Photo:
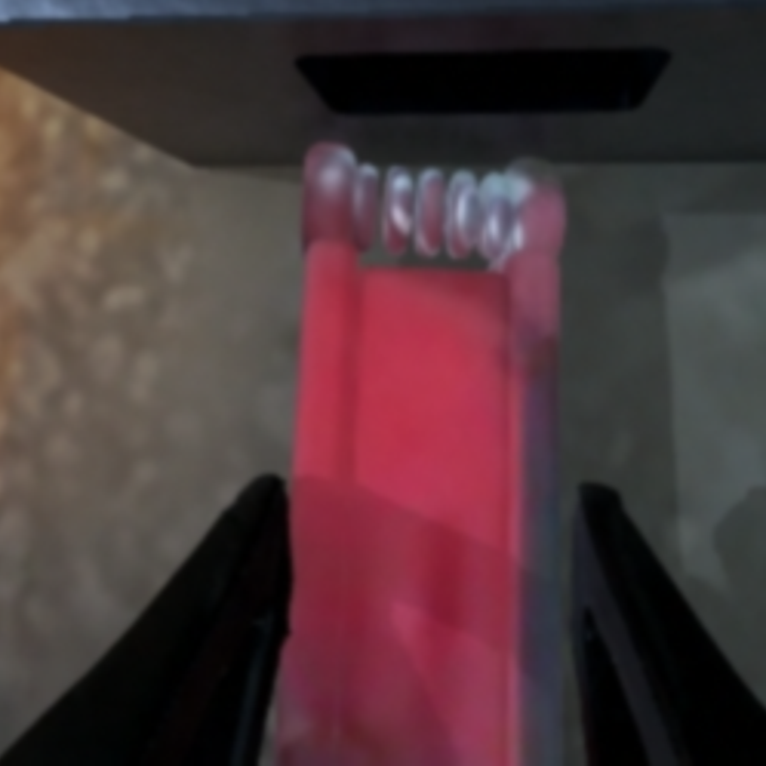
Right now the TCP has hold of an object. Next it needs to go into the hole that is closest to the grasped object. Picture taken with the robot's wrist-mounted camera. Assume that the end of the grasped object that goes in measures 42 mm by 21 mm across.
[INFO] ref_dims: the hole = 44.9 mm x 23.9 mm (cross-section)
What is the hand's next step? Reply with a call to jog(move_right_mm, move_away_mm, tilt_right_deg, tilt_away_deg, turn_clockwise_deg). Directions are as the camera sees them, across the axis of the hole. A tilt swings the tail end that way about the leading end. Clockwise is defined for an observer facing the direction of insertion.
jog(7.3, -28.6, 1, 2, -15)
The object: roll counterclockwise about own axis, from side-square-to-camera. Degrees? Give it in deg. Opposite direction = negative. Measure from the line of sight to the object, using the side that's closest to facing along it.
-8.7
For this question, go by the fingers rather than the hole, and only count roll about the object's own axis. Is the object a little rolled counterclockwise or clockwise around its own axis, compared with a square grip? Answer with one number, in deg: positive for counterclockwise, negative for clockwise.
-10.5
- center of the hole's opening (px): [481, 86]
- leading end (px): [432, 152]
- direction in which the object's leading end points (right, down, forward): [0.02, -0.98, 0.19]
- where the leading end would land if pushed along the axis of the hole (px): [432, 142]
